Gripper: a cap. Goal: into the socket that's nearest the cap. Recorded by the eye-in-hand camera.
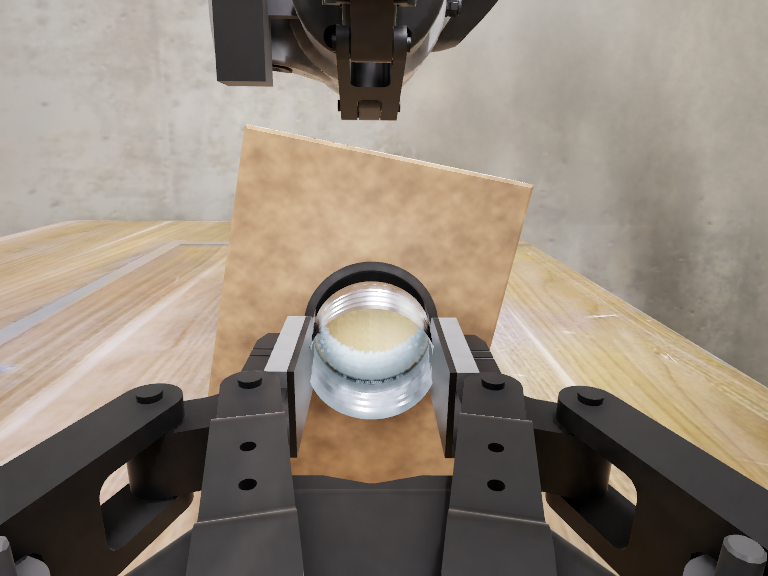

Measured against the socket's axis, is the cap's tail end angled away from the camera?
Yes
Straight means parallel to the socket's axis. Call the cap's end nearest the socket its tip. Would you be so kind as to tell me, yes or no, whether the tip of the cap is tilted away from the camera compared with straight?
No
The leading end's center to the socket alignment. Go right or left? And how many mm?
0.0 mm
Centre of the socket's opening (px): [371, 327]
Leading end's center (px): [371, 333]
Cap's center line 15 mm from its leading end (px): [371, 359]
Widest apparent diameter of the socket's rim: 117 px
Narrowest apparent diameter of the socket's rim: 110 px
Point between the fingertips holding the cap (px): [371, 357]
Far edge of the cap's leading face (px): [375, 382]
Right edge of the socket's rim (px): [429, 323]
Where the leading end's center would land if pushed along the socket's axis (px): [371, 327]
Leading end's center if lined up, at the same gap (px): [371, 333]
